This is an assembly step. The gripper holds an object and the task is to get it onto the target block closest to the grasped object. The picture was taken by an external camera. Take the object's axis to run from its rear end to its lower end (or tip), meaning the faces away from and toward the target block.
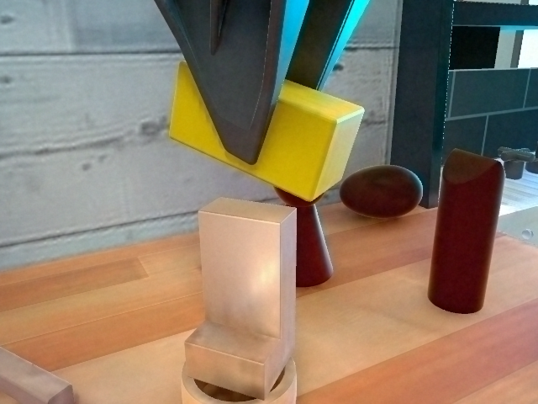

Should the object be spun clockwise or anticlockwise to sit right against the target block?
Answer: anticlockwise
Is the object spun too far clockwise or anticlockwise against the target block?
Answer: clockwise
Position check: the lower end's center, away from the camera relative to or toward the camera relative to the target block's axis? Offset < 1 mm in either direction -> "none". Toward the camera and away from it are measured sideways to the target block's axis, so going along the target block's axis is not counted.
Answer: Away
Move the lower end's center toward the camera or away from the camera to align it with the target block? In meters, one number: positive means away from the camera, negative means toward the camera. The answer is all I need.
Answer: -0.021
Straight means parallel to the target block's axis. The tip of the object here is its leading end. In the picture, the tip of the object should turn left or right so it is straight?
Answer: right
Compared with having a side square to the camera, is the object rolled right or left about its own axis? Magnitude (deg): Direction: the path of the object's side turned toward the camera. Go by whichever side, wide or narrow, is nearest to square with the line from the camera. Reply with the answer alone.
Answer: Left, 26°
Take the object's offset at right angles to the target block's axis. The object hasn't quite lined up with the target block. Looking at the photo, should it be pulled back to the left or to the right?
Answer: It should be pulled back to the left.
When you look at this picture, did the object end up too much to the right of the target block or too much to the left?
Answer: right
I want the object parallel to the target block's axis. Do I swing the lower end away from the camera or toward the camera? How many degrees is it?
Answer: Toward, 8°
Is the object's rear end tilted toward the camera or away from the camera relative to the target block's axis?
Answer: Toward
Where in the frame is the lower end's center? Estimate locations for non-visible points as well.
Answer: (255, 159)
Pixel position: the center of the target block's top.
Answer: (246, 208)
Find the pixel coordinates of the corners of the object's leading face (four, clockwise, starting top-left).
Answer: (166, 137), (212, 125), (341, 180), (310, 204)
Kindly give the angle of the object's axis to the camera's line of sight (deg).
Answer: 68°
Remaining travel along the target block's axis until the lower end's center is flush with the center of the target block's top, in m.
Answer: 0.011 m
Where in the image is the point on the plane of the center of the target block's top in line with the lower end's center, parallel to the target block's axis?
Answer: (255, 189)
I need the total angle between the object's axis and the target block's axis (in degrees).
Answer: 16°
